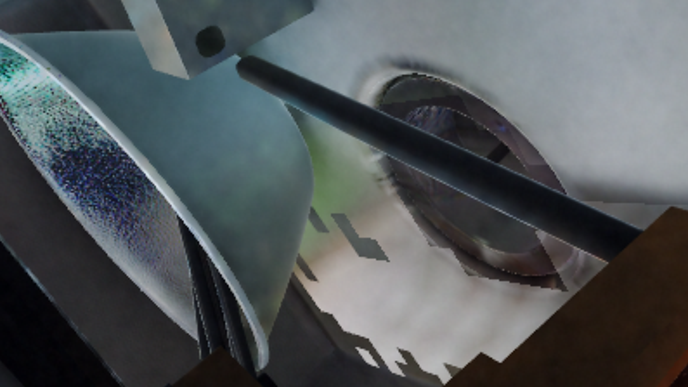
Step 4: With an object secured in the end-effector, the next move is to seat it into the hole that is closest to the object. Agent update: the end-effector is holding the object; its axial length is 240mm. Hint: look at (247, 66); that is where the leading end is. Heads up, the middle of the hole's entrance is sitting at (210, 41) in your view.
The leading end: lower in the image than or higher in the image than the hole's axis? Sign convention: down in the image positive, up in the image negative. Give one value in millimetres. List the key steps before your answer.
Leading end at (247, 66), hole at (210, 41)
Gap along the axis ≈ 27.9 mm
Pushed straight in, it lands at (203, 55)
Its miss has a component of 15.5 px down in the image
Scale that way ≈ 2.81 px/mm
Offset = 15.5 / 2.81 = 5.5 mm
Final answer: 5.5
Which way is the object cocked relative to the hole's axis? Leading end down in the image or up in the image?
Up
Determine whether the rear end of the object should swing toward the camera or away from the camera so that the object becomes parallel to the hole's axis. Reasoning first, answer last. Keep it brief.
Leading end at (247, 66)
50 mm back along its center line: (311, 96)
If it were straight, that would be at (344, 91)
The difference has a component of 28.9 px toward the camera
At about 2.74 px/mm, that's 28.9 / 2.74 = 10.5 mm
Its rear end leans asin(10.5 / 50) = 12° that way, so its leading end points away from the camera
Final answer: Away
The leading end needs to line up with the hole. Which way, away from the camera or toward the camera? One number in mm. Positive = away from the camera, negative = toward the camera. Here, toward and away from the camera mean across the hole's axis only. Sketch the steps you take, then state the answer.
Leading end at (247, 66), hole at (210, 41)
Gap along the axis ≈ 27.9 mm
Pushed straight in, it lands at (203, 55)
Its miss has a component of 3.6 px toward the camera
Scale that way ≈ 2.54 px/mm
Offset = 3.6 / 2.54 = 1.4 mm
Final answer: 1.4
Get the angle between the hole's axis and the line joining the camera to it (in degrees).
31°
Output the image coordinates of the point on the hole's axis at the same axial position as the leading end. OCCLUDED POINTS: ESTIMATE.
(254, 51)
